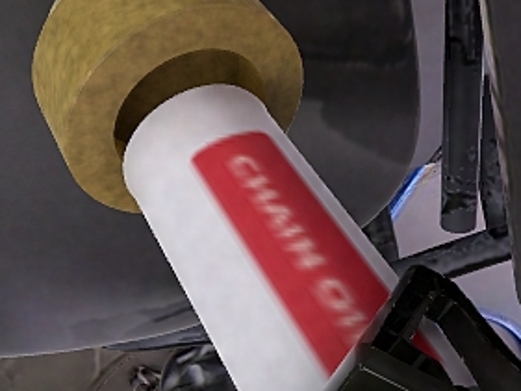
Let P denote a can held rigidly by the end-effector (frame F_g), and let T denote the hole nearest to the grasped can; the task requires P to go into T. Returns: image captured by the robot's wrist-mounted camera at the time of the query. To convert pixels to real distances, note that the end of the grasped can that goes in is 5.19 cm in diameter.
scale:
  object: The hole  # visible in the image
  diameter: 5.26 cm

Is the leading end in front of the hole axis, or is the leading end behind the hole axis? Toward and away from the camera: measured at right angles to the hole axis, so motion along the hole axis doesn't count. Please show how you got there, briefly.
Leading end at (197, 148), hole at (192, 118)
Gap along the axis ≈ 3.5 mm
Pushed straight in, it lands at (193, 141)
Its miss has a component of 19.5 px away from the viewer
Scale that way ≈ 2.14 px/mm
Offset = 19.5 / 2.14 = 9.1 mm
Answer: Behind
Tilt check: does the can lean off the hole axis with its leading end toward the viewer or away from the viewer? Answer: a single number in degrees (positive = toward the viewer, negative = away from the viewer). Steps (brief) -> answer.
If it were straight, the can would be seen about 47° from end-on
It's seen about 48° from end-on
Its back end leans 48 - 47 = 1° away from the viewer, so its leading end points toward the viewer
Answer: +1
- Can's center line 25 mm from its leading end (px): (231, 198)
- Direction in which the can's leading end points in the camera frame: [-0.49, -0.62, 0.61]
